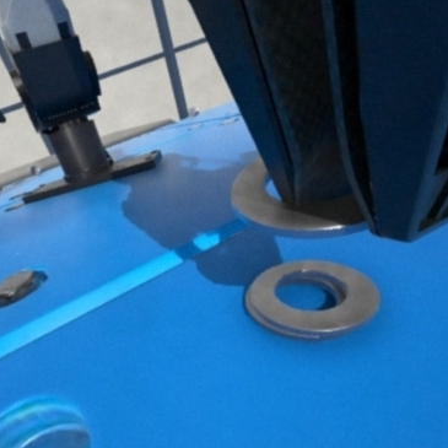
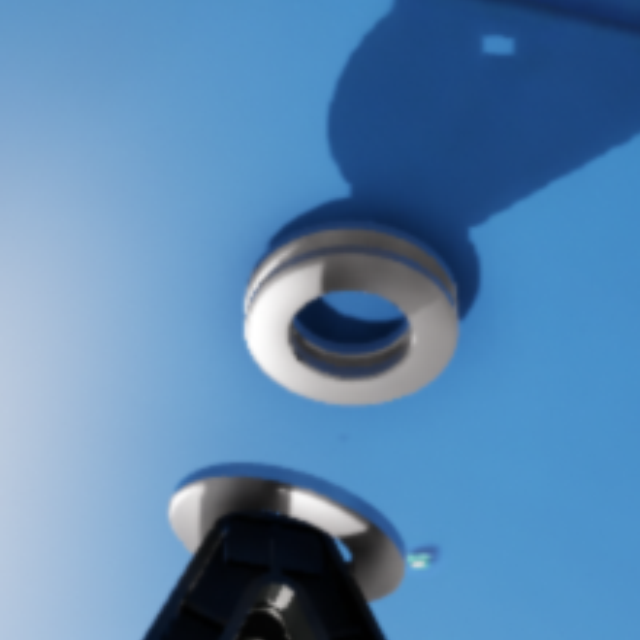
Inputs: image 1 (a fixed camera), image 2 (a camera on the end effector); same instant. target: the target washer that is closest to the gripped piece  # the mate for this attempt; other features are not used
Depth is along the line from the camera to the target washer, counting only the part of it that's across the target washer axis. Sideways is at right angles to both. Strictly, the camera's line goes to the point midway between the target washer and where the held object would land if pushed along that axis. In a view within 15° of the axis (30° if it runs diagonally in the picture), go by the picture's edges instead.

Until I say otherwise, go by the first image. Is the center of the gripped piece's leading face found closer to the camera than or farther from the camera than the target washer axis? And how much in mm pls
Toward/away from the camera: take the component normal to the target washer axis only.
7.5 mm closer
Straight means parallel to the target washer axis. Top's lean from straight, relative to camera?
13° toward the camera.
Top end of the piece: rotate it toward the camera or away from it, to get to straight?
Away
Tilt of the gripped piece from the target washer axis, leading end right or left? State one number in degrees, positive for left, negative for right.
+1
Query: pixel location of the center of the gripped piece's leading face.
(314, 185)
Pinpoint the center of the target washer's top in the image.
(308, 288)
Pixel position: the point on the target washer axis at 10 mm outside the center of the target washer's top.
(309, 257)
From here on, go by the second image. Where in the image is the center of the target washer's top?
(351, 338)
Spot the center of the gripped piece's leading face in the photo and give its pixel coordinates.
(288, 530)
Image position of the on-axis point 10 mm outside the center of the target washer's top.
(349, 390)
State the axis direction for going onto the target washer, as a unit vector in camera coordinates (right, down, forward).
[0.06, -0.70, 0.71]
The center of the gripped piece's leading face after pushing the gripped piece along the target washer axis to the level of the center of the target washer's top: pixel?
(302, 352)
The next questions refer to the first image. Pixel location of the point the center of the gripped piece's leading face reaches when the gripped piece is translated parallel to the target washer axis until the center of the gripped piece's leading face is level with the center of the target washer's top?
(308, 306)
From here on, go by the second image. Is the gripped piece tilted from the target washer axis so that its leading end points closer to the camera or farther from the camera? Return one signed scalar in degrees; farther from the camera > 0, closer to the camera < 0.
-7
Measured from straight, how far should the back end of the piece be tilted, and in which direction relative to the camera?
7°, toward the camera
